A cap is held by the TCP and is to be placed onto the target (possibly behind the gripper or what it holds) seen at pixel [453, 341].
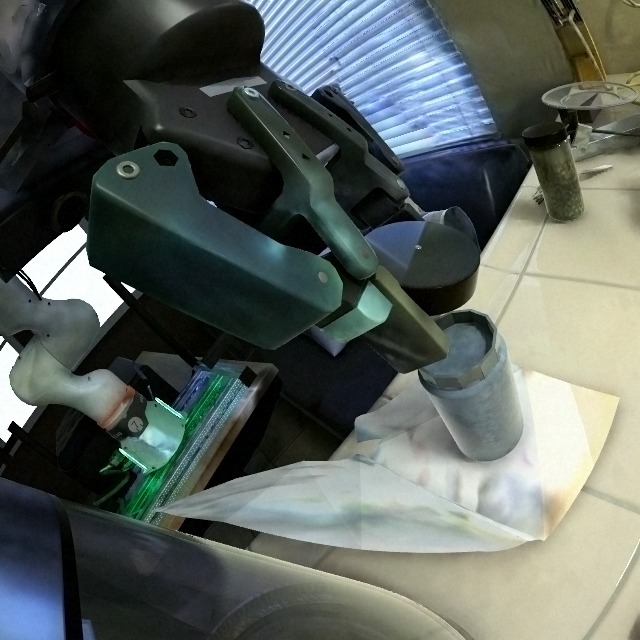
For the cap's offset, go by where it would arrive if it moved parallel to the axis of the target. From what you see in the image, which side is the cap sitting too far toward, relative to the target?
The left

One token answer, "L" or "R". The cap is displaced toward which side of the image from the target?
L

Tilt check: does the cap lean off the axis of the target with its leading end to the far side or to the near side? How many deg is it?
7° to the far side

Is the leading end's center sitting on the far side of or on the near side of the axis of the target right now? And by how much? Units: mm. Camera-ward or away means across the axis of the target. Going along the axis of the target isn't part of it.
2.8 mm to the far side

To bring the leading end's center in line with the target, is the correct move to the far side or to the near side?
near side

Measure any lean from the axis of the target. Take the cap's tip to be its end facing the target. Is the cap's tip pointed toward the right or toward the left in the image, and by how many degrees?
Toward the left, 23°

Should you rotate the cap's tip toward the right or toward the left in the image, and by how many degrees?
Toward the right, 23°

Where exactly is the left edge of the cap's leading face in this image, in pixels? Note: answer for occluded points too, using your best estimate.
[358, 285]

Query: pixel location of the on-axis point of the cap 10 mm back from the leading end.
[417, 253]

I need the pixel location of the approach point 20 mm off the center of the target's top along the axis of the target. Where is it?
[438, 307]

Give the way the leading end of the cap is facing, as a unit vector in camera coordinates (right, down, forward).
[0.16, 0.73, 0.67]

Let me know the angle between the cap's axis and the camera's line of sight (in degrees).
54

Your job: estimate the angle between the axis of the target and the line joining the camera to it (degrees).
45

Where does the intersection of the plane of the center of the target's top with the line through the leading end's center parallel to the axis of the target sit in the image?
[447, 338]

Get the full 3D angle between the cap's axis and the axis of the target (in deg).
24
